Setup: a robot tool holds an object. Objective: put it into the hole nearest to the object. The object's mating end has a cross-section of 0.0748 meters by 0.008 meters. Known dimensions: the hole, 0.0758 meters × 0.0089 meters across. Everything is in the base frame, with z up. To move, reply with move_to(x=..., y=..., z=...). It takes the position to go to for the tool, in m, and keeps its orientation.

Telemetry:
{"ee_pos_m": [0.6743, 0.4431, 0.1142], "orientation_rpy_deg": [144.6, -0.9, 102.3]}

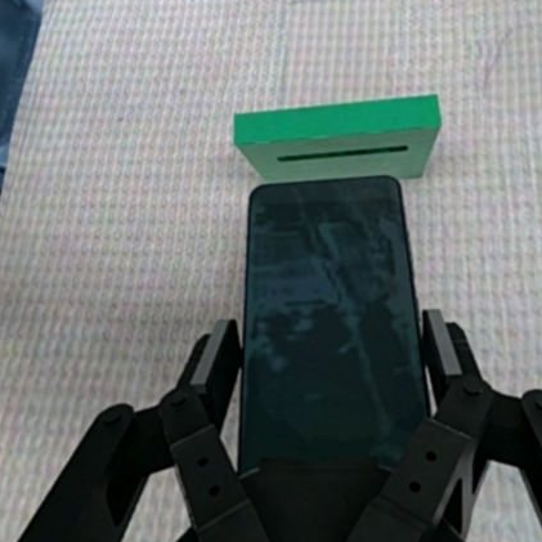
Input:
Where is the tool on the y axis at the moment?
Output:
0.4431 m

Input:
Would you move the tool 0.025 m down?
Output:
move_to(x=0.6743, y=0.4431, z=0.0892)
